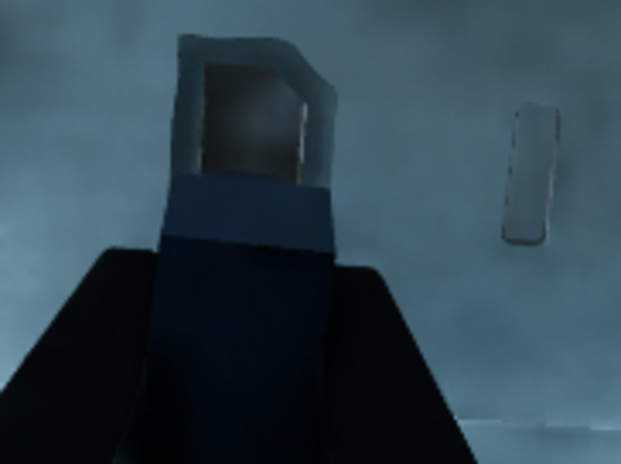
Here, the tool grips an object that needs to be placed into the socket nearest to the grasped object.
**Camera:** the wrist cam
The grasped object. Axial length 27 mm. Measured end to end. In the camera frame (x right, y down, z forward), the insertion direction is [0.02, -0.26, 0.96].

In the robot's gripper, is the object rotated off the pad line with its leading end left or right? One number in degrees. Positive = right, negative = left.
0

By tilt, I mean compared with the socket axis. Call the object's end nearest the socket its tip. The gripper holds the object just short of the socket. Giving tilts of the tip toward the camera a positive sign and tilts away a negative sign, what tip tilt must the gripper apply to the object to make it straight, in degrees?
+3°

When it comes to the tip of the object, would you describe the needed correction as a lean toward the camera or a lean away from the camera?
Toward

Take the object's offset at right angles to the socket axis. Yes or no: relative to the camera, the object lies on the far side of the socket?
Yes

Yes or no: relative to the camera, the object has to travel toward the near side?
Yes

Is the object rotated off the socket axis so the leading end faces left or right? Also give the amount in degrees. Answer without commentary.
0°

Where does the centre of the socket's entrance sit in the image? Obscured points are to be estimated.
x=250, y=158

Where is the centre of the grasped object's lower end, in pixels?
x=241, y=267

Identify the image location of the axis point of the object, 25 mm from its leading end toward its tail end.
x=232, y=378

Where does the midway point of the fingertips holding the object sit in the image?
x=221, y=302

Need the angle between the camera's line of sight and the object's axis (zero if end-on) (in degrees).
18°

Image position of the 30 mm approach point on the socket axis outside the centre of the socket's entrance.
x=244, y=270

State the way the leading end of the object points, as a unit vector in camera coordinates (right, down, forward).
[0.03, -0.22, 0.98]

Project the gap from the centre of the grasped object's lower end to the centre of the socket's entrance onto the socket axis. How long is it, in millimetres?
25 mm

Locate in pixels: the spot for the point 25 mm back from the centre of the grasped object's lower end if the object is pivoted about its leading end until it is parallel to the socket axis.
x=233, y=395

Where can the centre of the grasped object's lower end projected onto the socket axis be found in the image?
x=245, y=246

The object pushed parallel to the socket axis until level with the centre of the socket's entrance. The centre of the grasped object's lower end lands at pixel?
x=247, y=176
